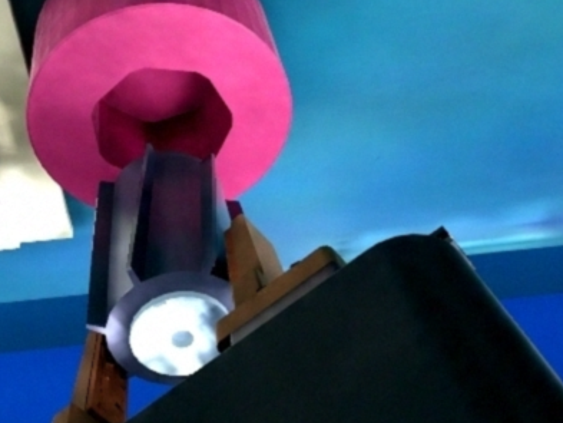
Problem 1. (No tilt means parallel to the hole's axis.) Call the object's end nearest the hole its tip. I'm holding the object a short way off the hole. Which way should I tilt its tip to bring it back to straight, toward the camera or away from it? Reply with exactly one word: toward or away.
toward

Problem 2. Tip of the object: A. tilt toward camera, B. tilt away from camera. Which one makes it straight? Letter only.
A

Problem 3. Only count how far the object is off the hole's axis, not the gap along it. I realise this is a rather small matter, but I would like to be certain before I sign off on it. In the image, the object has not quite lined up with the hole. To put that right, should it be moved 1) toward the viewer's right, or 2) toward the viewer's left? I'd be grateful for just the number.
1

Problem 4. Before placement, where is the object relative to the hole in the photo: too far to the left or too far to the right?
It's too far to the left.

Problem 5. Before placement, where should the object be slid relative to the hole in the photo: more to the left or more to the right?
It should be slid more to the right.

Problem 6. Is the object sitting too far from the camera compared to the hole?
Yes
